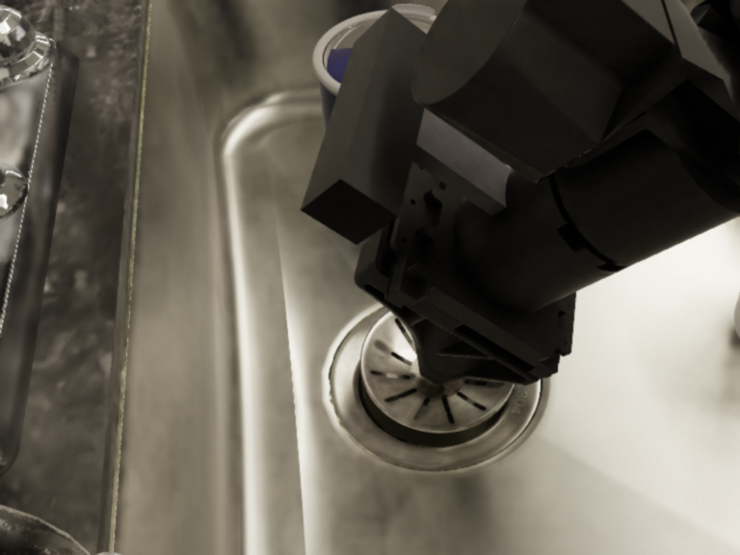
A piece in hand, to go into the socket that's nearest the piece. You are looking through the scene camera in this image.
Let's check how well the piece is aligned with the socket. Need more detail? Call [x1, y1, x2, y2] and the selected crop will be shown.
[160, 105, 610, 555]
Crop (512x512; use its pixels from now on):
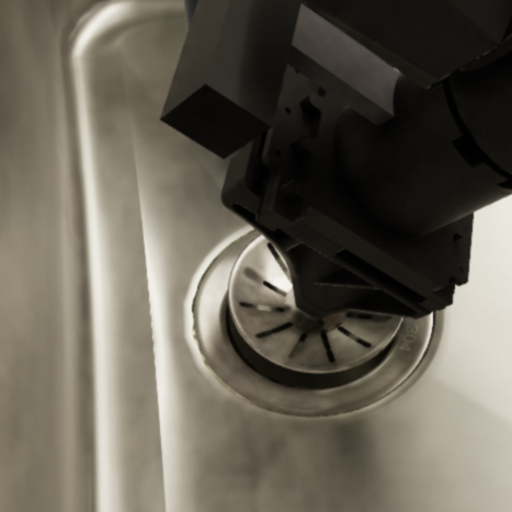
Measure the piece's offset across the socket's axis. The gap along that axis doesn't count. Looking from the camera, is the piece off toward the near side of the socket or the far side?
Near side
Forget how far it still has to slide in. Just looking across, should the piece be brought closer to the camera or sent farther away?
farther away
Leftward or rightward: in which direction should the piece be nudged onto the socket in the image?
Leftward
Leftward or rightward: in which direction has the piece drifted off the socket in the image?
Rightward
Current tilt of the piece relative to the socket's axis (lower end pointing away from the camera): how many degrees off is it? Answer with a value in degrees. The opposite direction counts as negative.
5
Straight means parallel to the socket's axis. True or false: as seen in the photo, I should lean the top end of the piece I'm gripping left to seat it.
True
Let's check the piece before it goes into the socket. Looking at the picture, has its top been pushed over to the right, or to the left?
Right
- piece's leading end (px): (315,308)
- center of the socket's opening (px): (311,307)
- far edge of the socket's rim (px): (307,212)
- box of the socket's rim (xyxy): [189, 213, 438, 418]
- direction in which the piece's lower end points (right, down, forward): [0.03, 0.60, 0.80]
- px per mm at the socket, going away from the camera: 1.7
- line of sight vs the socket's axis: 35 deg
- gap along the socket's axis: 5.4 mm
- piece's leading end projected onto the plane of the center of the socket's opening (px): (315,314)
